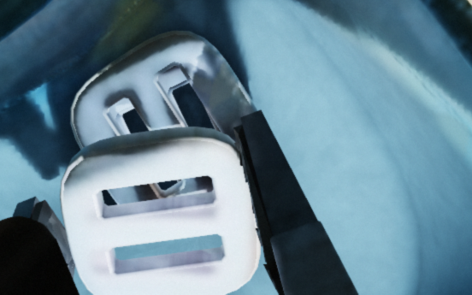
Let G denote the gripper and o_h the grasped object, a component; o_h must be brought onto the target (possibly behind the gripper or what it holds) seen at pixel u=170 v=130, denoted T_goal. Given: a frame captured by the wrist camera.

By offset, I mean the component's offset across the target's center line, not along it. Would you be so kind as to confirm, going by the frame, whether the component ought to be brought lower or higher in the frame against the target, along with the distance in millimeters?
Higher, 17 mm
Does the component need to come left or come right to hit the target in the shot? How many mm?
Right, 1 mm
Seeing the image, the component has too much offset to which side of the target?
The left
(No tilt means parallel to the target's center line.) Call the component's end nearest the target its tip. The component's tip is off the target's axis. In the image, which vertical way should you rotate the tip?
Down
